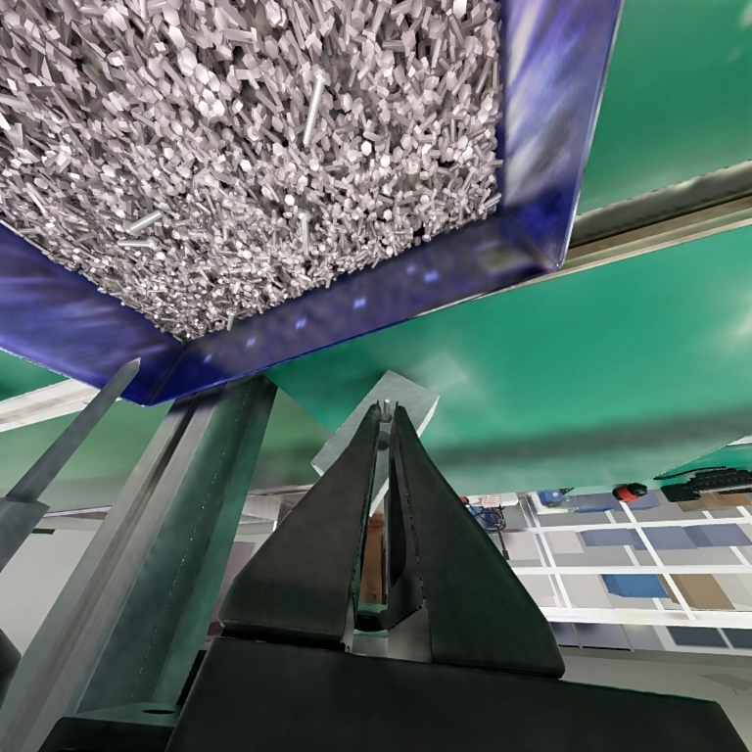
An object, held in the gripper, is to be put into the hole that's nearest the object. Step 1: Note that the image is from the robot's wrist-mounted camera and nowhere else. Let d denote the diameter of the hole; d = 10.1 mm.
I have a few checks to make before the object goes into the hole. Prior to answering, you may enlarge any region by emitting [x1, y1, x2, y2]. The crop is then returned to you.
[350, 360, 450, 460]
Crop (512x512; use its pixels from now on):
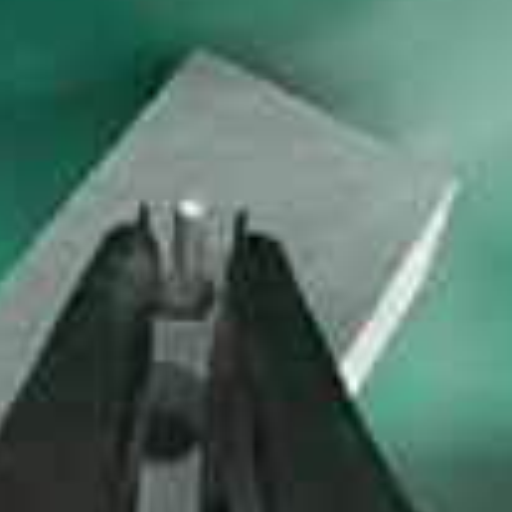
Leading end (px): [184, 304]
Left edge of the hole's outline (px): [113, 411]
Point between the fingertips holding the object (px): [186, 274]
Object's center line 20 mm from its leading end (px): [191, 193]
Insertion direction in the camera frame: [0.02, 0.61, 0.79]
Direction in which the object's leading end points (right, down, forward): [0.01, 0.60, 0.80]
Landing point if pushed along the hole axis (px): [182, 397]
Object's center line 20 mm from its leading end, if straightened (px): [187, 191]
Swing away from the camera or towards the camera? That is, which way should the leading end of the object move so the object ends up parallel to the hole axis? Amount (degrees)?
0 deg
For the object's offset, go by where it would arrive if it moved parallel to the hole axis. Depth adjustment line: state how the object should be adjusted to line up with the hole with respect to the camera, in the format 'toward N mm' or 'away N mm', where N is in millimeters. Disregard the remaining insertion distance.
toward 1.7 mm
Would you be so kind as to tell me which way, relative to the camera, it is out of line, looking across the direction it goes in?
Away from the camera
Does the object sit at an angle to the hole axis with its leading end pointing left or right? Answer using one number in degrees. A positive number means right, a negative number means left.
-1
